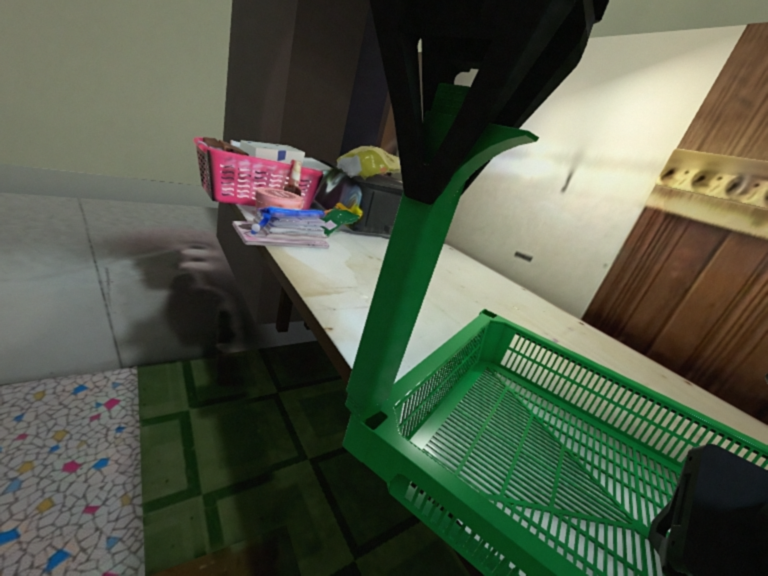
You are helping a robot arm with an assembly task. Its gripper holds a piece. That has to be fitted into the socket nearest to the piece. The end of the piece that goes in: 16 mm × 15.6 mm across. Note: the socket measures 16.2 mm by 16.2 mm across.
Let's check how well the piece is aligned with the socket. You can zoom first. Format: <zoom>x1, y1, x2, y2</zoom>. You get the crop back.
<zoom>300, 310, 440, 450</zoom>
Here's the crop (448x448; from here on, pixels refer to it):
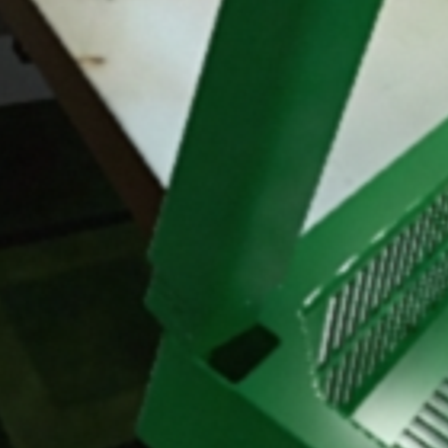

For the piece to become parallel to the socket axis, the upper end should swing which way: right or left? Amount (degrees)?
0°

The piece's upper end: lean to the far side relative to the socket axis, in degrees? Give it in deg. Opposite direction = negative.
0

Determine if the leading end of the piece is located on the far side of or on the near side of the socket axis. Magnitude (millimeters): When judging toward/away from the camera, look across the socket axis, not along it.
Near side, 2 mm
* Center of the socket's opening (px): (226, 338)
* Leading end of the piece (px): (198, 314)
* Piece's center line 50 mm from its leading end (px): (268, 94)
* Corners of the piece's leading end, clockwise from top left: (140, 302), (201, 273), (255, 326), (194, 359)
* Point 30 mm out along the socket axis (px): (267, 214)
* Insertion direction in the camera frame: [-0.26, 0.89, 0.38]
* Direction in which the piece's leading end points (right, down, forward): [-0.26, 0.88, 0.38]
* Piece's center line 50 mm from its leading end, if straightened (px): (266, 94)
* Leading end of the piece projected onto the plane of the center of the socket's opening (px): (192, 333)
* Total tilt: 0°
